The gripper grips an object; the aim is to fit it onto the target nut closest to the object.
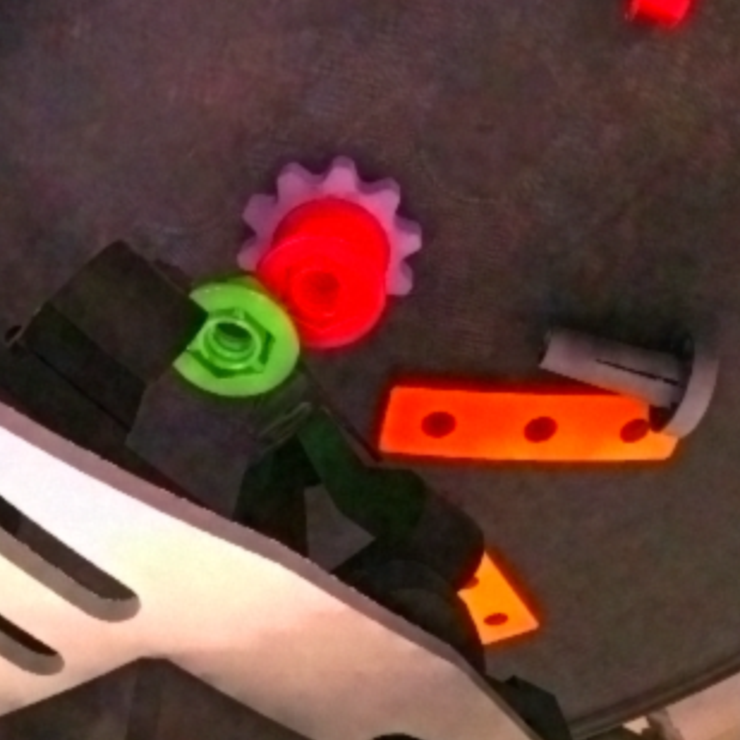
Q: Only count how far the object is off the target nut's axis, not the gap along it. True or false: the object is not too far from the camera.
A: False
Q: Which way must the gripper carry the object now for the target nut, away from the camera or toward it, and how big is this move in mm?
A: Toward the camera, 12.4 mm.
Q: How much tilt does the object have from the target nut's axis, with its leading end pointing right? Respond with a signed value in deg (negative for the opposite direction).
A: -2
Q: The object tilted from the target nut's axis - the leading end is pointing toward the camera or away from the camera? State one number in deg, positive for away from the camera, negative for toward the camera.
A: +1
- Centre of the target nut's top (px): (317, 294)
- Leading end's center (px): (238, 317)
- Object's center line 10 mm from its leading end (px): (230, 338)
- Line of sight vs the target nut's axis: 32°
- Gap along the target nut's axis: 2.5 mm
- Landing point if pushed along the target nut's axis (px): (240, 312)
